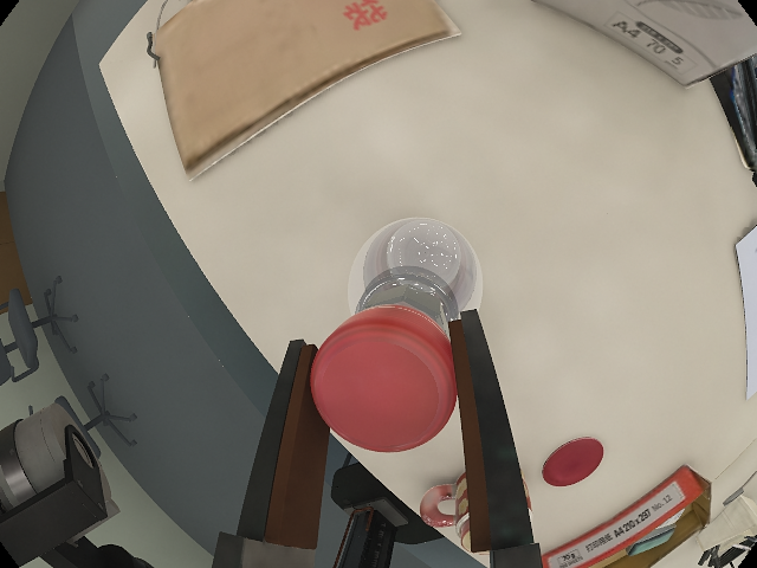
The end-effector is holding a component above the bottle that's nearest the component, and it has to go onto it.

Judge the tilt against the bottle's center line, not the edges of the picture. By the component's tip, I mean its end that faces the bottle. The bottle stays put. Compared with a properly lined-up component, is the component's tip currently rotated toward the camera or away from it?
The tip is rotated 4.8° away from the camera.
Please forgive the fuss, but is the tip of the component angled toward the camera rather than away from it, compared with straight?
No
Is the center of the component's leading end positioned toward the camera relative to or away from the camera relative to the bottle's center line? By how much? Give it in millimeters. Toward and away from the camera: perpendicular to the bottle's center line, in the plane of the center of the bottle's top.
away, 4.1 mm
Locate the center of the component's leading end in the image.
[392, 365]
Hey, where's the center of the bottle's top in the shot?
[399, 346]
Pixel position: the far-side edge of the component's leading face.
[376, 415]
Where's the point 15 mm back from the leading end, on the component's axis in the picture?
[381, 391]
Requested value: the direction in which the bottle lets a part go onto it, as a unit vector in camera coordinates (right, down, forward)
[0.18, -0.21, 0.96]
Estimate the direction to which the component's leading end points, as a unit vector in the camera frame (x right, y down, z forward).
[0.19, -0.12, 0.97]
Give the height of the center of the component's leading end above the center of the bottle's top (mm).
3.6 mm
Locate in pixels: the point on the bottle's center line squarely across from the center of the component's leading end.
[397, 351]
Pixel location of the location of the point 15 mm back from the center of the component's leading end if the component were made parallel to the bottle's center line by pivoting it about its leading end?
[382, 396]
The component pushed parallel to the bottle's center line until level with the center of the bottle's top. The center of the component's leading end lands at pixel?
[394, 359]
